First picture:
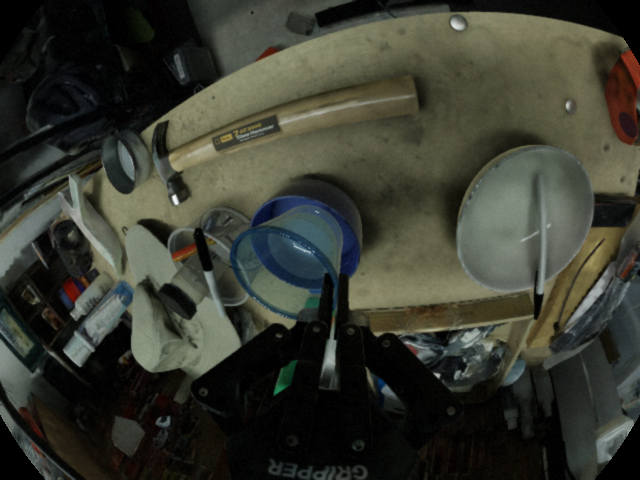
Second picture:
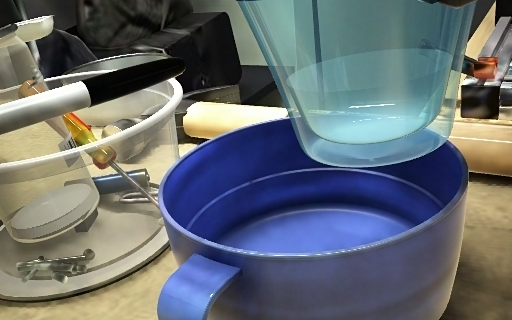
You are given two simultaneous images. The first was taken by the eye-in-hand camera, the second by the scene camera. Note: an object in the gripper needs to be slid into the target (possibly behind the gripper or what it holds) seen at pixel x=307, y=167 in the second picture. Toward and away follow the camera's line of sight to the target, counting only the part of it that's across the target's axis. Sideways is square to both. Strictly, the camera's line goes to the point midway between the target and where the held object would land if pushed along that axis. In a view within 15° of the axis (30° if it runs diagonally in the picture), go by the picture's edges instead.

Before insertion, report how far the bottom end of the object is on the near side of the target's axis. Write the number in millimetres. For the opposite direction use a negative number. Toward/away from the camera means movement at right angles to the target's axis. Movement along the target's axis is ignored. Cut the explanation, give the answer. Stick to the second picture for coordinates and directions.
-9.9

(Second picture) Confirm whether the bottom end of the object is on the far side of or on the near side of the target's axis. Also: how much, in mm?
9.9 mm to the far side

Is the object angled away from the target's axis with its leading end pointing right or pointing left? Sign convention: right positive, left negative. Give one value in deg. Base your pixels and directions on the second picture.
4

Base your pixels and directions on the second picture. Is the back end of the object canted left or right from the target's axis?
left

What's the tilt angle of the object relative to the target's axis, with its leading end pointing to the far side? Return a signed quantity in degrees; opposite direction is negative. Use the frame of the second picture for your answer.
-4

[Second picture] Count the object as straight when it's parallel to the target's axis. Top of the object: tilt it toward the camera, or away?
Toward

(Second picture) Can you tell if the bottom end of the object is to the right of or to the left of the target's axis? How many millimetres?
24.3 mm right

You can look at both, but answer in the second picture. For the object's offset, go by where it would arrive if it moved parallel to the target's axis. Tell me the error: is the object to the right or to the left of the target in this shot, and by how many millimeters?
To the right, 24.3 millimeters
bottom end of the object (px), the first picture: (313, 232)
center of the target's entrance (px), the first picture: (301, 249)
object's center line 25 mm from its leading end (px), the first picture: (301, 249)
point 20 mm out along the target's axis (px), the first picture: (294, 263)
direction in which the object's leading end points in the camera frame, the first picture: [0.34, -0.55, 0.77]
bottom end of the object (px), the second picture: (374, 141)
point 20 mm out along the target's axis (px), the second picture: (302, 114)
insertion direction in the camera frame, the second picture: [0.13, 0.90, 0.42]
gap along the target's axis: 3.8 mm
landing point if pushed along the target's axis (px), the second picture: (375, 151)
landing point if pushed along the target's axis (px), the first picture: (314, 229)
